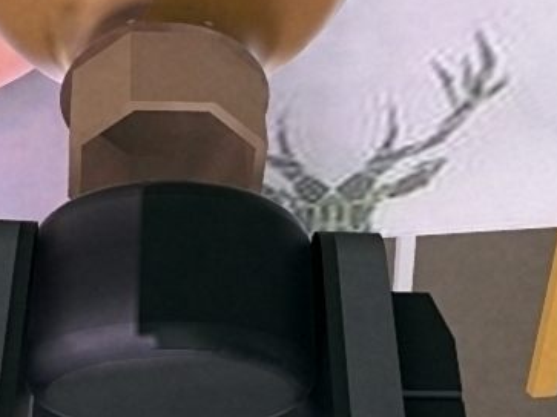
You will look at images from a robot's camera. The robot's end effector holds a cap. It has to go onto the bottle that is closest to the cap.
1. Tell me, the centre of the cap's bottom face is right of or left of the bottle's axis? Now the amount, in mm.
0.6 mm right
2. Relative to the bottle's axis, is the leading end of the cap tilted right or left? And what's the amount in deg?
2° right
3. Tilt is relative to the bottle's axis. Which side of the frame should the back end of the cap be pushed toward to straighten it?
Right
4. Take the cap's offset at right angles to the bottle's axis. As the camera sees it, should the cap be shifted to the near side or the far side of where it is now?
the far side
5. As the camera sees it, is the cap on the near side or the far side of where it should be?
the near side
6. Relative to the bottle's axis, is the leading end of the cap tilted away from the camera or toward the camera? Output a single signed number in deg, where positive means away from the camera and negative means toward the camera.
-15
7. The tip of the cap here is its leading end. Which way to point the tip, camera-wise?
Away from the camera.
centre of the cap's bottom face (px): (172, 232)
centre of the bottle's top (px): (166, 172)
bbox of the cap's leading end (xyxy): [36, 171, 306, 283]
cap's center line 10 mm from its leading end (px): (171, 322)
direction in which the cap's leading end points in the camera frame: [-0.01, -0.80, 0.61]
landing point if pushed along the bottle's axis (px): (170, 156)
